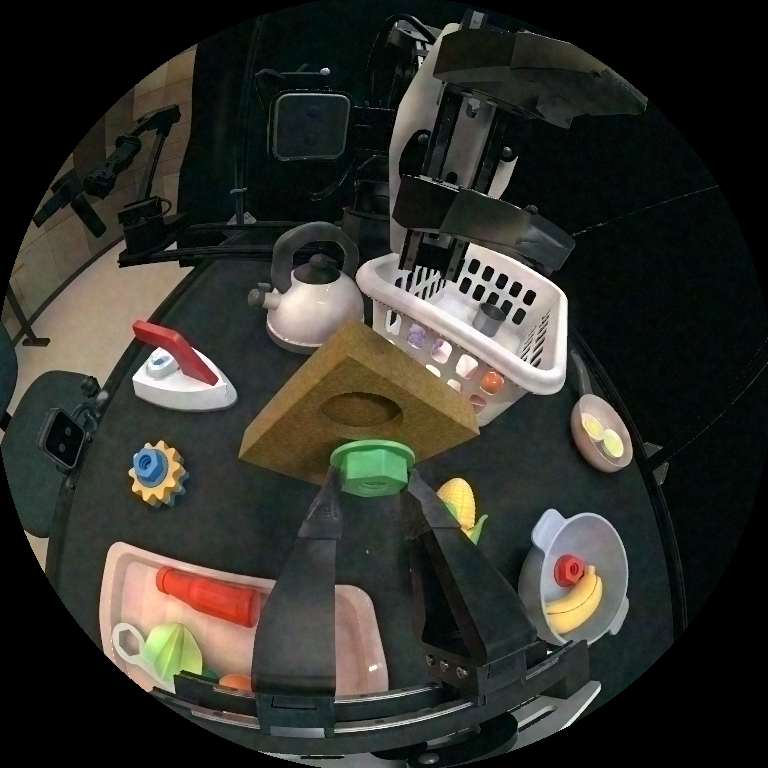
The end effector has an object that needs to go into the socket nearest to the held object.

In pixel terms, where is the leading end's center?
(372, 459)

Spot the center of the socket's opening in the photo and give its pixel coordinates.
(360, 419)

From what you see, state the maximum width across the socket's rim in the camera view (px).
87

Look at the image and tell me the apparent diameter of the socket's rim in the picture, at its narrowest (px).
47

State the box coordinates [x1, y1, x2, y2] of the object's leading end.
[330, 438, 414, 474]

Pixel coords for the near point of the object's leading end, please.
(373, 438)

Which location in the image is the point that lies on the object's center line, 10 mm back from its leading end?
(373, 481)

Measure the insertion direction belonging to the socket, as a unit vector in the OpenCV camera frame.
[-0.03, -0.76, 0.65]

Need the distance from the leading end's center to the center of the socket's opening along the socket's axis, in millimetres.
19

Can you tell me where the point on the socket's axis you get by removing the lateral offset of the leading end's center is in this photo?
(359, 458)

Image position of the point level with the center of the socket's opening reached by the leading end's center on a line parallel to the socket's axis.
(372, 420)
